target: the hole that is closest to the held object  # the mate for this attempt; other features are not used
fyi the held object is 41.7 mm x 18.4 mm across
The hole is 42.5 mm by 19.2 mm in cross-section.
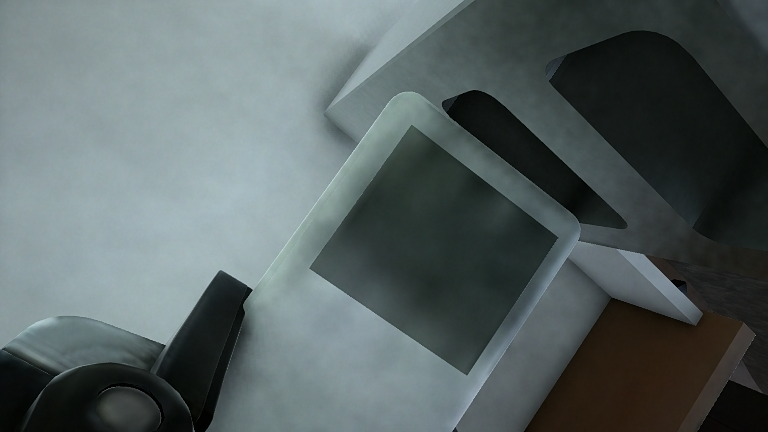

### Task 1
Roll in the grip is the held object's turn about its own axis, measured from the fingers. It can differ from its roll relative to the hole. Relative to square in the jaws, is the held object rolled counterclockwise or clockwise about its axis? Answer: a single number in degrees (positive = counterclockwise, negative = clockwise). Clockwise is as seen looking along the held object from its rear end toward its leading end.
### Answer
6.6

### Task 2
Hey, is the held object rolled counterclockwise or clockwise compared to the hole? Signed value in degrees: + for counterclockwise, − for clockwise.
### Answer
8.9

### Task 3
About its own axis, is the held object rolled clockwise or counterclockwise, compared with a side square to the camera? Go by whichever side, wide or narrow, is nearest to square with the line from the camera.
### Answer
Clockwise

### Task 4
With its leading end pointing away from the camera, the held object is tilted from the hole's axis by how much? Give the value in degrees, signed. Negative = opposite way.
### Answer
-1.2

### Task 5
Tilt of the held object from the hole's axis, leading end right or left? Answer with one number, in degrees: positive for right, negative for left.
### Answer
0.3

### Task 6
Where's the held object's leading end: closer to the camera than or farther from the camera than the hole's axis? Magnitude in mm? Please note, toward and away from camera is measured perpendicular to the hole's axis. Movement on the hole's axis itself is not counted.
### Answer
6.0 mm closer

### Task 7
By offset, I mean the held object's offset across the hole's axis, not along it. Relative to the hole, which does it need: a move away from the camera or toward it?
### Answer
away
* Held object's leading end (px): [486, 159]
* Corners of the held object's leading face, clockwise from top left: [411, 80], [591, 222], [542, 219], [393, 104]
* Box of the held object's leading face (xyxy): [393, 80, 591, 222]
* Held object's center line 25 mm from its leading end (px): [409, 269]
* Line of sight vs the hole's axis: 68.6°
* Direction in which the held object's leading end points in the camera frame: [0.58, -0.81, 0.08]
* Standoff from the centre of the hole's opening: 6.1 mm
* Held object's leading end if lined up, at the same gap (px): [516, 190]
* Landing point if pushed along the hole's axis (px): [503, 133]
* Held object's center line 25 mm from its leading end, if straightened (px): [410, 269]
